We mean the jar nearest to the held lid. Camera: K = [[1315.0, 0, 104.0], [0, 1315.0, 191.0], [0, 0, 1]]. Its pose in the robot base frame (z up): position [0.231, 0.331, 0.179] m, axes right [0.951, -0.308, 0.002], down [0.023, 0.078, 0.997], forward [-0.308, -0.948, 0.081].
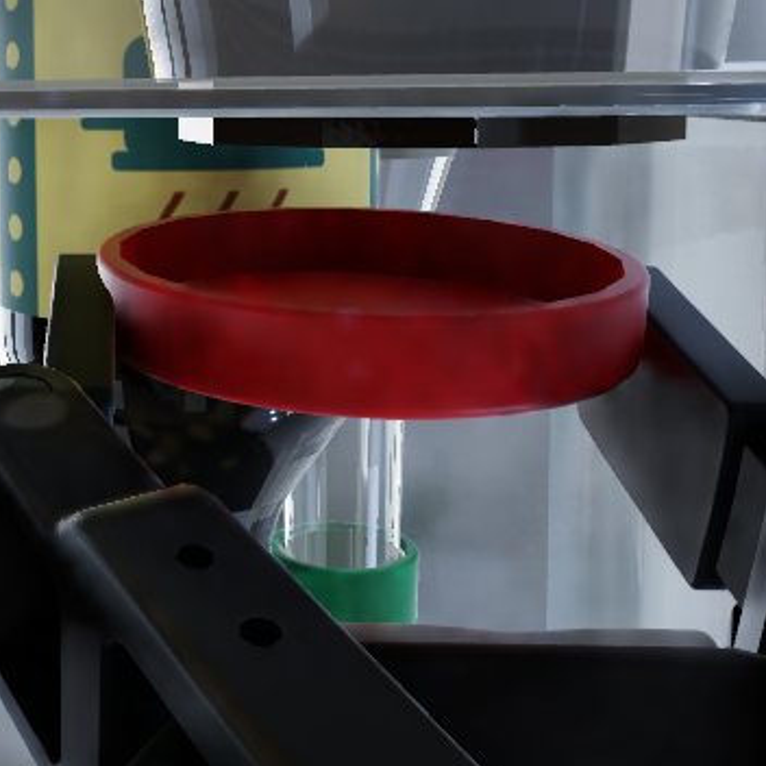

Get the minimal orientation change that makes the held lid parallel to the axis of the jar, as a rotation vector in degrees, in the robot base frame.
[-4, 2, 0]
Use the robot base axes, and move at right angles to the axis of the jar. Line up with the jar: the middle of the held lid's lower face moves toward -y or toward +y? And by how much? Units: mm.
Can't tell exactly from this view: somewhere between 11.0 mm -y and 2.0 mm +y. I'd look again from closer, or from another side.
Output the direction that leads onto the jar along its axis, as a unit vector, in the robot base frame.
[0.00, 0.00, -1.00]
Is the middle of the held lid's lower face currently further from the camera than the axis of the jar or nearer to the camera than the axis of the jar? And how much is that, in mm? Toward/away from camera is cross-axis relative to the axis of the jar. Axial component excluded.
Can't tell exactly from this view: probably between 4.0 mm nearer and 19.0 mm further. A closer look or another angle would help.
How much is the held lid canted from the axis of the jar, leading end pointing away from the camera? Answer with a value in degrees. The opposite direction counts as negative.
-4
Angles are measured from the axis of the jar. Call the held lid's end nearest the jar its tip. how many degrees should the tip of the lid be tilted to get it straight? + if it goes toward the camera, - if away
-4°
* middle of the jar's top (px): (423, 138)
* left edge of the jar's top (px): (182, 137)
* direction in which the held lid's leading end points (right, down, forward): [0.00, -0.99, -0.16]
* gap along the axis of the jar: 13.5 mm
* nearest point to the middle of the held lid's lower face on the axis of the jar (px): (421, 252)
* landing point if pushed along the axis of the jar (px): (364, 138)
